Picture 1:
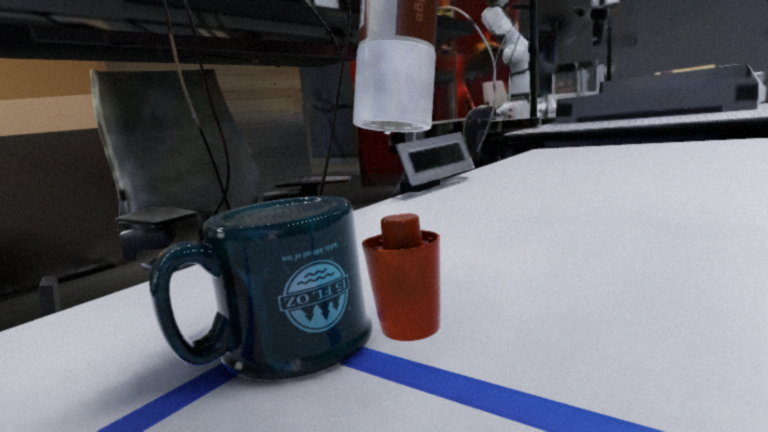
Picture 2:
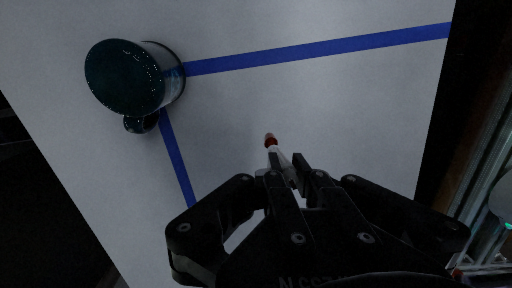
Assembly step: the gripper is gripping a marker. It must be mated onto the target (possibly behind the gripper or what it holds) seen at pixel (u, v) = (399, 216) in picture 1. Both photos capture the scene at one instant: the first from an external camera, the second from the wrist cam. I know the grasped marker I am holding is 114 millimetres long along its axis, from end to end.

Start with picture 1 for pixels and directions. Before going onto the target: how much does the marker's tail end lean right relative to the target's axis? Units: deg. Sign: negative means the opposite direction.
9
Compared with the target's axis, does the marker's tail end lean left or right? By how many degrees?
right, 9 degrees
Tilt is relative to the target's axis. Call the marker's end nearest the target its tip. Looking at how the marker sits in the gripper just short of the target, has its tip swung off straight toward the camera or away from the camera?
Its tip has swung 10° toward the camera.
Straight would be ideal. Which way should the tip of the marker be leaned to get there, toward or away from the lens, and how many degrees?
Away from the lens, 10°
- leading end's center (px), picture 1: (392, 126)
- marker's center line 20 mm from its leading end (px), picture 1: (397, 37)
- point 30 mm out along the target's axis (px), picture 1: (386, 86)
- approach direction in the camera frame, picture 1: [0.11, 0.97, 0.21]
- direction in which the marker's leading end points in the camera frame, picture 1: [-0.06, 1.00, 0.04]
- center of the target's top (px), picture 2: (271, 145)
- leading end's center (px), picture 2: (273, 151)
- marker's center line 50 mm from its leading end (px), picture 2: (280, 162)
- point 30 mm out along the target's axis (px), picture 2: (274, 155)
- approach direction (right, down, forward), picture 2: [-0.04, -0.40, 0.92]
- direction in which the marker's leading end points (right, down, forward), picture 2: [-0.04, -0.18, 0.98]
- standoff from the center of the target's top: 21.0 mm
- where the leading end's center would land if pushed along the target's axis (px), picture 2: (271, 144)
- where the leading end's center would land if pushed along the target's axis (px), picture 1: (401, 216)
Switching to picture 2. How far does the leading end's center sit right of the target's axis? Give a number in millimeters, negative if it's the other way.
0.3
